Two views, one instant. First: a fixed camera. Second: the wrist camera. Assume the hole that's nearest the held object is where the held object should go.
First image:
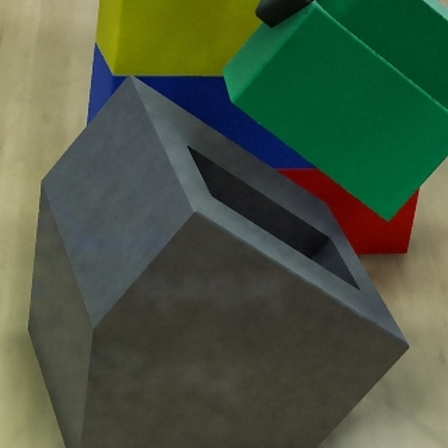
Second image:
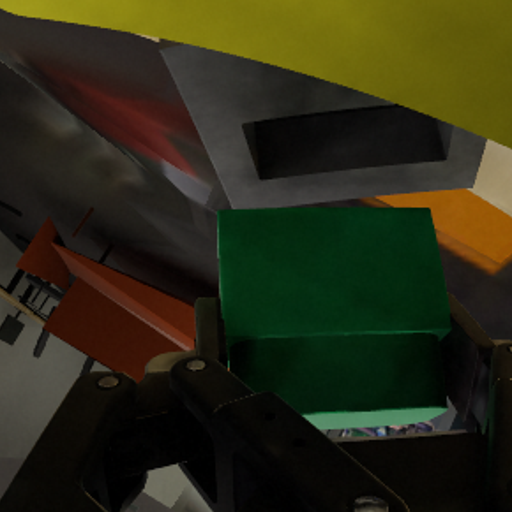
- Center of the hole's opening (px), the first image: [274, 218]
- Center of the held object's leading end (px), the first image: [304, 145]
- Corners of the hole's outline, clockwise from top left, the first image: [185, 144], [330, 238], [361, 291], [211, 196]
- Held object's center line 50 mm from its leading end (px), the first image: [412, 22]
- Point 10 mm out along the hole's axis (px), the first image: [294, 195]
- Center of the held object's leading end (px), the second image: [319, 232]
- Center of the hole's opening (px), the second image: [352, 141]
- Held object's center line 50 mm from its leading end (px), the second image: [337, 392]
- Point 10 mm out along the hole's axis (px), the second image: [357, 167]
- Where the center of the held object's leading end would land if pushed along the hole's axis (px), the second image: [310, 160]
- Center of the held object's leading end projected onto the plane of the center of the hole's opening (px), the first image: [248, 210]
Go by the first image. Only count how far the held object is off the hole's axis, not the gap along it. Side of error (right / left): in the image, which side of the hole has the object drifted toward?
Left
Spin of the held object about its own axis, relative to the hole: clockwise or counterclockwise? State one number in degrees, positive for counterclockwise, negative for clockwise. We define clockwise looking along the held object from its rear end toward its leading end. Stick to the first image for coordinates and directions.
-12.6
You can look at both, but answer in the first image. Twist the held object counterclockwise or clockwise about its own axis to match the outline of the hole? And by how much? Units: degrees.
Counterclockwise, 12.6°
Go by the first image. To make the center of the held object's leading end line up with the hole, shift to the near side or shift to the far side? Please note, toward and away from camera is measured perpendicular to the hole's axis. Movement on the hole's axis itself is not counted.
Far side
